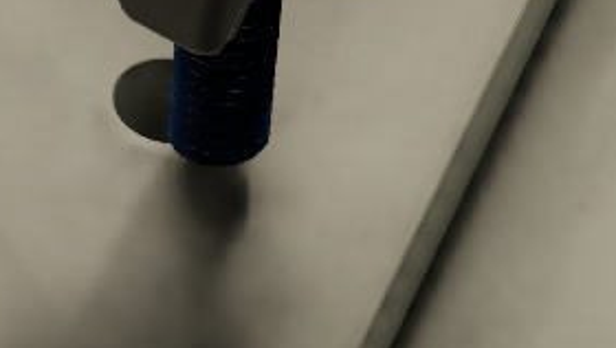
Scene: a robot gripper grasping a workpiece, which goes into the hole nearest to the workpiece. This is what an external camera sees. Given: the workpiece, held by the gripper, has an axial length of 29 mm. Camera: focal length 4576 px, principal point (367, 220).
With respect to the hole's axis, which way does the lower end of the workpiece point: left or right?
right
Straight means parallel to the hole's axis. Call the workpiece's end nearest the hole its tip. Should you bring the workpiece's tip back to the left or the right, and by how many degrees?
The left, 4°
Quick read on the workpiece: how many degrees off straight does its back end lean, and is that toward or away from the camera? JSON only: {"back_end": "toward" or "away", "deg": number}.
{"back_end": "away", "deg": 6}
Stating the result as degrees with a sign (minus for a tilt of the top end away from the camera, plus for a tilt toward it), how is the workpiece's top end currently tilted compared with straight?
-6°
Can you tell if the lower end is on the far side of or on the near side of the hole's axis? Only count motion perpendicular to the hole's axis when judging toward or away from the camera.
near side
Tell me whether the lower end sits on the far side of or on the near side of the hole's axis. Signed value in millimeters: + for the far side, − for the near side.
-5.6
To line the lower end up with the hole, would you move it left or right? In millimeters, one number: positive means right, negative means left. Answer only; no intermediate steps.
-4.3
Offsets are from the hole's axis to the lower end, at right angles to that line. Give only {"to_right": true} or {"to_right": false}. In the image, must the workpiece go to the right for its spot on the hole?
{"to_right": false}
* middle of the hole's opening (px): (169, 100)
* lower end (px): (218, 135)
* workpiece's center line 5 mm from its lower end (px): (222, 88)
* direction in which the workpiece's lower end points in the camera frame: [-0.08, 0.73, 0.68]
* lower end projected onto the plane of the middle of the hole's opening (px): (213, 161)
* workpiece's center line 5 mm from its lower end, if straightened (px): (226, 93)
